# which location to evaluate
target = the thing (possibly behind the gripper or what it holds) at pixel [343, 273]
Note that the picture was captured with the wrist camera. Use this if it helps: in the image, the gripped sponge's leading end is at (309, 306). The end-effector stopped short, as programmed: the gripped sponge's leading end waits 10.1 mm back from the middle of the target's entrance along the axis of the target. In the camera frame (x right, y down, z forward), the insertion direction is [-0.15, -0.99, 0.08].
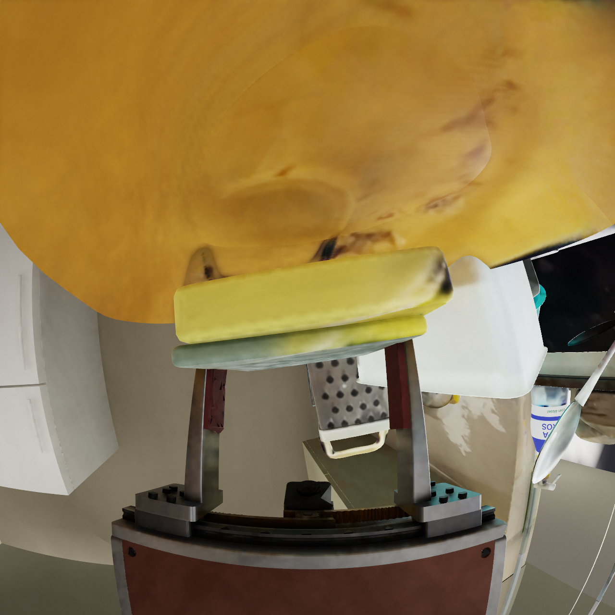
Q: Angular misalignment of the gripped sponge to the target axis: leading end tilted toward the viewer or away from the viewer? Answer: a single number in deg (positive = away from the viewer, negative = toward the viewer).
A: +7
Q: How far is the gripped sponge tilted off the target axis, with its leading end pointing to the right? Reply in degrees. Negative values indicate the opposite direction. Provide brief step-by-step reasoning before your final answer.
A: Leading end at (309, 306)
20 mm back along its center line: (315, 349)
If it were straight, that would be at (315, 349)
The difference has a component of 0.8 px to the right
At about 2.19 px/mm, that's 0.8 / 2.19 = 0.4 mm
Its tail end leans asin(0.4 / 20) = 1° that way, so its leading end points to the left
Final answer: -1
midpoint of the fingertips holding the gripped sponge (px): (306, 332)
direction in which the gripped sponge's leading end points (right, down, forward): [-0.15, -0.97, 0.20]
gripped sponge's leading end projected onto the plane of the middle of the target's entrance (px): (305, 284)
